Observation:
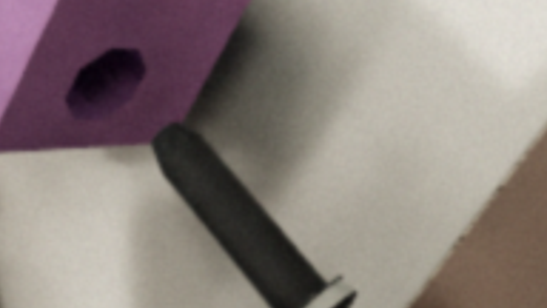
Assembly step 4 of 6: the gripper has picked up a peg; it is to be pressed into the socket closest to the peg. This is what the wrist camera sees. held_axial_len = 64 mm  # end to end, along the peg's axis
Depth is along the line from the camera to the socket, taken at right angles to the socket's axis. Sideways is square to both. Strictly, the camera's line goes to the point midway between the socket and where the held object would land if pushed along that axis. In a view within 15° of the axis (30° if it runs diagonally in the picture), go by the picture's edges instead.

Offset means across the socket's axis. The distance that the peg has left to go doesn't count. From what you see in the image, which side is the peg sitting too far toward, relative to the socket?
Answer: The right
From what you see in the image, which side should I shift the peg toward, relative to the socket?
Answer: The left
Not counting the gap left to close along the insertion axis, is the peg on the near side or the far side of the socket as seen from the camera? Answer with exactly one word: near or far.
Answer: far
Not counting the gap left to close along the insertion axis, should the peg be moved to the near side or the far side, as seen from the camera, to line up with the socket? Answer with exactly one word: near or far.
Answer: near
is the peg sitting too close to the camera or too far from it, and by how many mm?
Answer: too far from the camera, 2 mm
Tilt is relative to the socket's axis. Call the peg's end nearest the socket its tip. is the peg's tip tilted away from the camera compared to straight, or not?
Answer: no
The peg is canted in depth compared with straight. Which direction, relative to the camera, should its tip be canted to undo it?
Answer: Away from the camera
